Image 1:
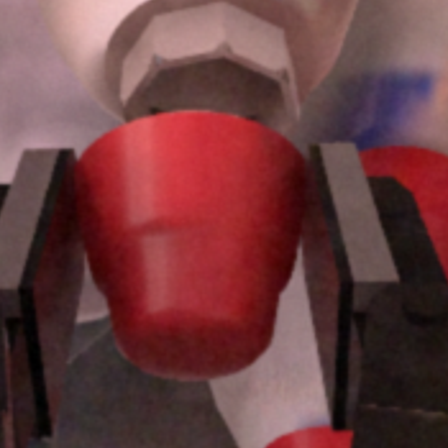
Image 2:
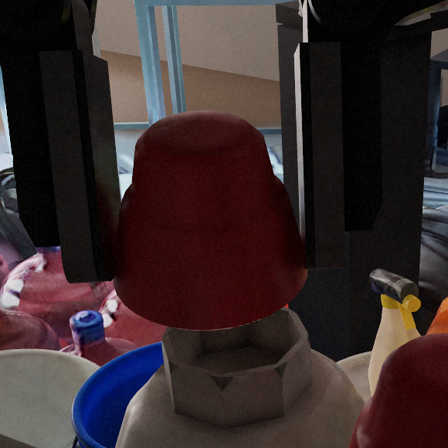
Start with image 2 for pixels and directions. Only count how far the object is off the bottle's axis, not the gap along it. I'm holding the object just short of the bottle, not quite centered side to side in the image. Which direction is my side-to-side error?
Leftward.

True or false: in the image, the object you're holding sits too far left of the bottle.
True

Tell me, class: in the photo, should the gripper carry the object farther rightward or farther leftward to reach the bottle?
It should carry it farther rightward.

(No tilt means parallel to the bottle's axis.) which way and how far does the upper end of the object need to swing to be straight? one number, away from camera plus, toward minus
+7°

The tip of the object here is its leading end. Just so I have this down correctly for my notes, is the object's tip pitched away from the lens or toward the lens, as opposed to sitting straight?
Away

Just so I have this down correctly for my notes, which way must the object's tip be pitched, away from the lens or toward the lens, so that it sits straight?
Toward
